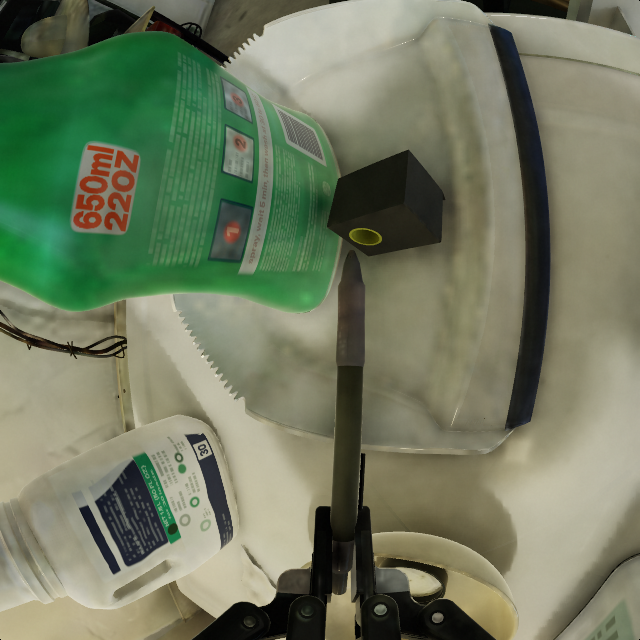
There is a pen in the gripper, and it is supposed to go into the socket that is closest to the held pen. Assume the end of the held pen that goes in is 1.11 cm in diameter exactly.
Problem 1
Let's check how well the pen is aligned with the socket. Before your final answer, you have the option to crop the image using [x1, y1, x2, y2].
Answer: [270, 170, 440, 340]
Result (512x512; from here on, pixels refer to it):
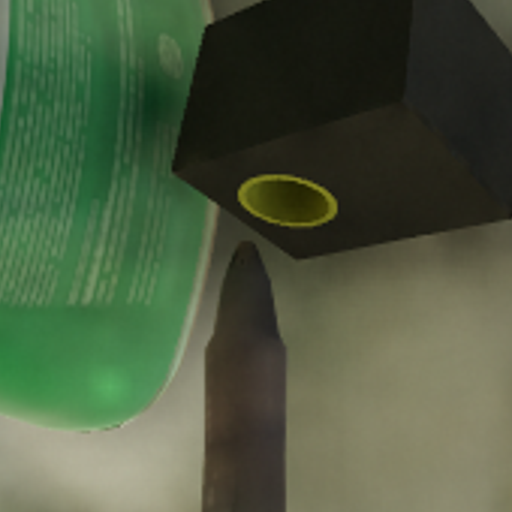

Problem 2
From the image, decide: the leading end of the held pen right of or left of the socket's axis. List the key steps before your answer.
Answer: Leading end at [246, 245], socket at [287, 202]
Gap along the axis ≈ 8.7 mm
Pushed straight in, it lands at [256, 192]
Its miss has a component of 32.2 px left
Scale that way ≈ 6.98 px/mm
Offset = 32.2 / 6.98 = 4.6 mm
So: left

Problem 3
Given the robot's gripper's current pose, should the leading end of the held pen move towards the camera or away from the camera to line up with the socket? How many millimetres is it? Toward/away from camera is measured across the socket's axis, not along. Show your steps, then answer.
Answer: Leading end at [246, 245], socket at [287, 202]
Gap along the axis ≈ 8.7 mm
Pushed straight in, it lands at [256, 192]
Its miss has a component of 4.2 px towards the camera
Scale that way ≈ 3.43 px/mm
Offset = 4.2 / 3.43 = 1.2 mm
So: away, 1.2 mm

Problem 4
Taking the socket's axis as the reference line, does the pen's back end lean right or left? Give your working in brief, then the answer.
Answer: Leading end at [246, 245]
30 mm back along its center line: [245, 453]
If it were straight, that would be at [206, 450]
The difference has a component of 38.1 px right
At about 7.76 px/mm, that's 38.1 / 7.76 = 4.9 mm
Its back end leans asin(4.9 / 30) = 9° that way, so its leading end points left
So: right

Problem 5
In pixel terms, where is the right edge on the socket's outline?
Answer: [329, 210]

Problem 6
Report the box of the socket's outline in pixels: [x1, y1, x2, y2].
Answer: [245, 179, 329, 223]

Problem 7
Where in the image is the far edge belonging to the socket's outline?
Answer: [283, 221]

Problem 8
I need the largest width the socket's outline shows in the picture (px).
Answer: 85 px

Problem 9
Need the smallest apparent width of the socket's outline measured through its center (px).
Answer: 42 px

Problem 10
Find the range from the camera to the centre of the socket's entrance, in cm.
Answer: 13.7 cm

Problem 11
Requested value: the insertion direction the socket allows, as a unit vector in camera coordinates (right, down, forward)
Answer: [0.20, -0.95, 0.23]

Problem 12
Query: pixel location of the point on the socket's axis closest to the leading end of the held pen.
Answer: [278, 254]
